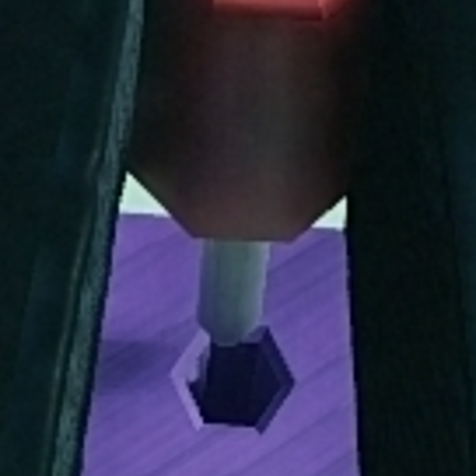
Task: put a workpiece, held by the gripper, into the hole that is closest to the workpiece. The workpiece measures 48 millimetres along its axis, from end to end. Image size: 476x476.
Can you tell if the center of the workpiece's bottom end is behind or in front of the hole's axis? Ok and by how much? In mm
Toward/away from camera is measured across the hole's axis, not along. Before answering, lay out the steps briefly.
Bottom at [226, 332], hole at [232, 377]
Gap along the axis ≈ 3.1 mm
Pushed straight in, it lands at [223, 350]
Its miss has a component of 25.7 px away from the viewer
Scale that way ≈ 15.07 px/mm
Offset = 25.7 / 15.07 = 1.7 mm
So: behind, 1.7 mm

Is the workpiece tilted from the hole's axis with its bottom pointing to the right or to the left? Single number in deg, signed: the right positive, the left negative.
+1

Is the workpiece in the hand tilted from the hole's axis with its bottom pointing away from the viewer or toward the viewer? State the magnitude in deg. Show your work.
If it were straight, the workpiece would be seen about 21° from end-on
It's seen about 25° from end-on
Its rear end leans 25 - 21 = 4° away from the viewer, so its bottom points toward the viewer
So: toward, 4°
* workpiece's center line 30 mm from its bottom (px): [251, 87]
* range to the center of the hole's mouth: 15.0 cm
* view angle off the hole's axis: 20°
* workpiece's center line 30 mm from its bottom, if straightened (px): [256, 121]
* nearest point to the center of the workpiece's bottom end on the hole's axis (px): [235, 359]
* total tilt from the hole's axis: 4°
